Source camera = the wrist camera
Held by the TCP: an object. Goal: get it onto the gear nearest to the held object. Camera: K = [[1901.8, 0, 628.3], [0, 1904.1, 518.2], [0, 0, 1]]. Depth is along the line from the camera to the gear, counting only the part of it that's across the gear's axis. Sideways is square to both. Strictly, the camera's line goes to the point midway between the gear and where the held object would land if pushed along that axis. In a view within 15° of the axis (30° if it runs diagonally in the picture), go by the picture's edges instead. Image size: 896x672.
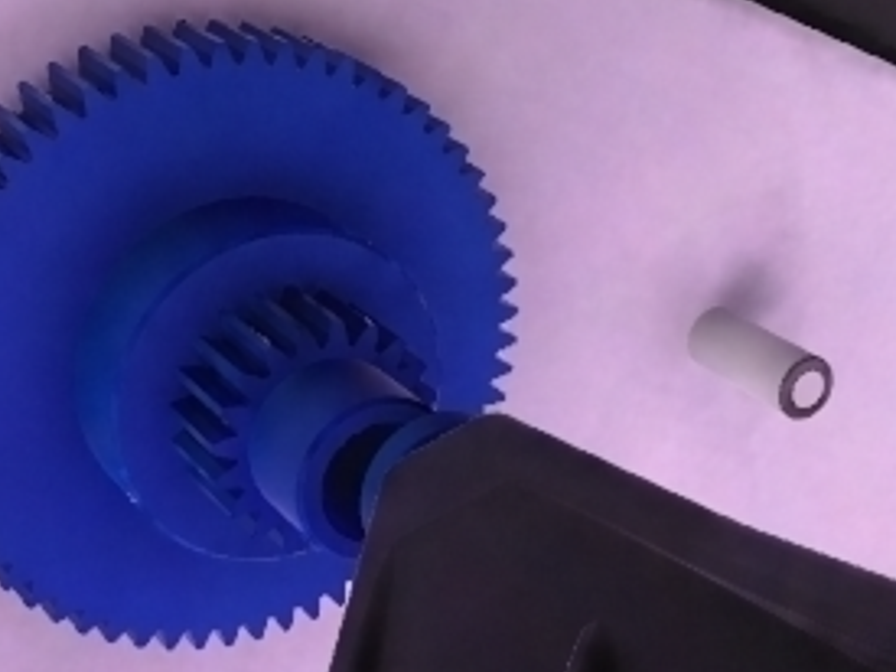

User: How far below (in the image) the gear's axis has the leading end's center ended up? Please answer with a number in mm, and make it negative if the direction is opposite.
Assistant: -2.6
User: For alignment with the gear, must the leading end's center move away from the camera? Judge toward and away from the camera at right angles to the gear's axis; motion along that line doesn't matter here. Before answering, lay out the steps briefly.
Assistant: Leading end at [437, 490], gear at [380, 482]
Gap along the axis ≈ 2.5 mm
Pushed straight on, it lands at [423, 479]
Its miss has a component of 30.7 px away from the camera
Scale that way ≈ 9.52 px/mm
Offset = 30.7 / 9.52 = 3.2 mm
Answer: No
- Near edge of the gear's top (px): [321, 434]
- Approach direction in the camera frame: [-0.54, -0.39, 0.74]
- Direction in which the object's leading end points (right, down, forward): [-0.51, -0.35, 0.78]
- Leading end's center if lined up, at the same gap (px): [393, 493]
